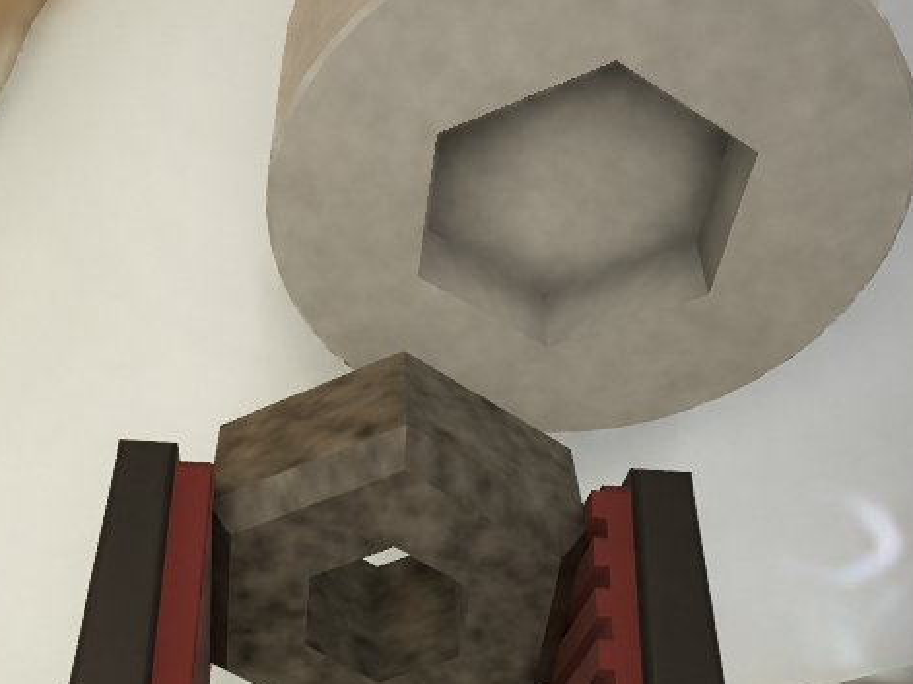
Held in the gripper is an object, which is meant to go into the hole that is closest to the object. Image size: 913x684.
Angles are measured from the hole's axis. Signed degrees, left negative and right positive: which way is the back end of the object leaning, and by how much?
+2°

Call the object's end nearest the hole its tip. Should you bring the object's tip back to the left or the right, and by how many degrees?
The right, 2°

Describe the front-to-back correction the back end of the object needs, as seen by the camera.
Leaning away from the camera

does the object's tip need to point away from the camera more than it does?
no

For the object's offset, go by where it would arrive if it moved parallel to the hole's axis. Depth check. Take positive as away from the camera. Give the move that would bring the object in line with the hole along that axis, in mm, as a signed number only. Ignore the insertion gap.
-5.1

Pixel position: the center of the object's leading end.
(384, 503)

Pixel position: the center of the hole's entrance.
(578, 217)

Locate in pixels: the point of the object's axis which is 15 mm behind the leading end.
(385, 613)

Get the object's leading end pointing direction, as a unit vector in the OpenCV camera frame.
[0.09, -0.58, 0.81]

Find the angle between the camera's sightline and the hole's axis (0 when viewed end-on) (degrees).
37°

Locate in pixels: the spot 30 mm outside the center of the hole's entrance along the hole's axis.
(607, 425)

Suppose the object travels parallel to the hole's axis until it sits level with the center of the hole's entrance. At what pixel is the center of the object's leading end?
(388, 273)

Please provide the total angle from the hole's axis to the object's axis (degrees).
12°
